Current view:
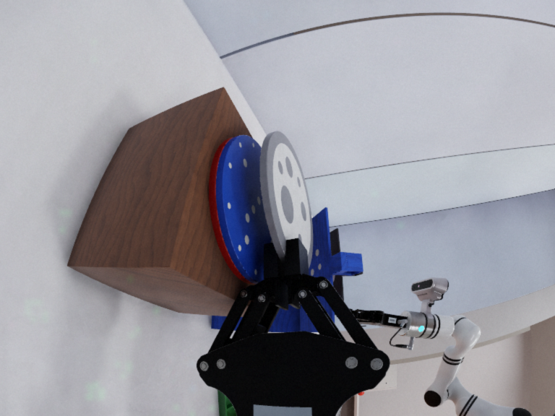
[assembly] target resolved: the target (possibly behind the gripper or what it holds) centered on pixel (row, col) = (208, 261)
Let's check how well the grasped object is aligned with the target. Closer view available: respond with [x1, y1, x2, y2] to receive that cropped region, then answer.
[160, 80, 430, 350]
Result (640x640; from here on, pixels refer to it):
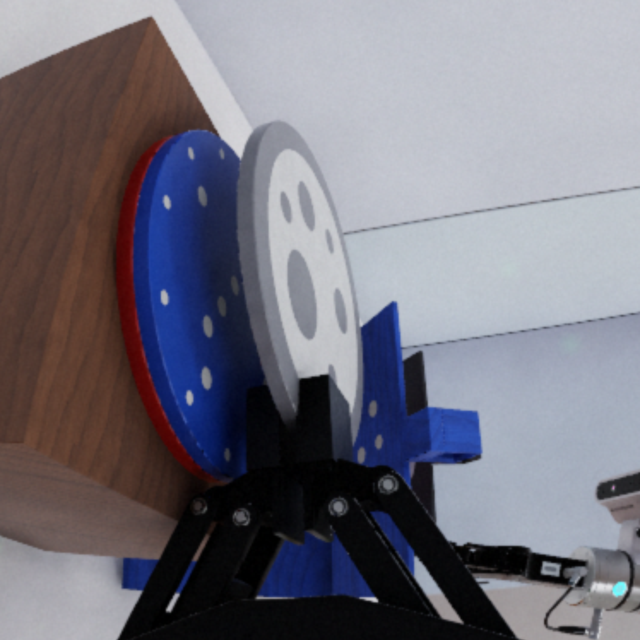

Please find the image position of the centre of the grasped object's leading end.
[307, 290]

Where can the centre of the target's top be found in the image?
[239, 303]

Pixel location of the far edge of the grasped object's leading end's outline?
[343, 285]

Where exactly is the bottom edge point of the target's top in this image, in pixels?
[267, 474]

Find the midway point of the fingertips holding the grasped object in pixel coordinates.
[300, 382]

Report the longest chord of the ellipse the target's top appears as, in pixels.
355

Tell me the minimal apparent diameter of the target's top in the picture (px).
135

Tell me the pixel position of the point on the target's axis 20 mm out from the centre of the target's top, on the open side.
[313, 292]

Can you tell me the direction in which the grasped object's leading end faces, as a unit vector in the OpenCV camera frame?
[-0.93, 0.17, 0.32]

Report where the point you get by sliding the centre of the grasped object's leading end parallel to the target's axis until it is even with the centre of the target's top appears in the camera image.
[253, 299]

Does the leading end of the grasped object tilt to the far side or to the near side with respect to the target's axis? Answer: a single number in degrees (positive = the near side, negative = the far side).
-1

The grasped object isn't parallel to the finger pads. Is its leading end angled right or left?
left

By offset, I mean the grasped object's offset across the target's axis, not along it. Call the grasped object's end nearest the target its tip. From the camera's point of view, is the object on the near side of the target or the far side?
The far side.

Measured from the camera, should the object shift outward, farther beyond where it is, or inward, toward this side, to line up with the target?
Inward

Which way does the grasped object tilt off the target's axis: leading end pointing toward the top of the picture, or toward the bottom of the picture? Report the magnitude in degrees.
1 deg down
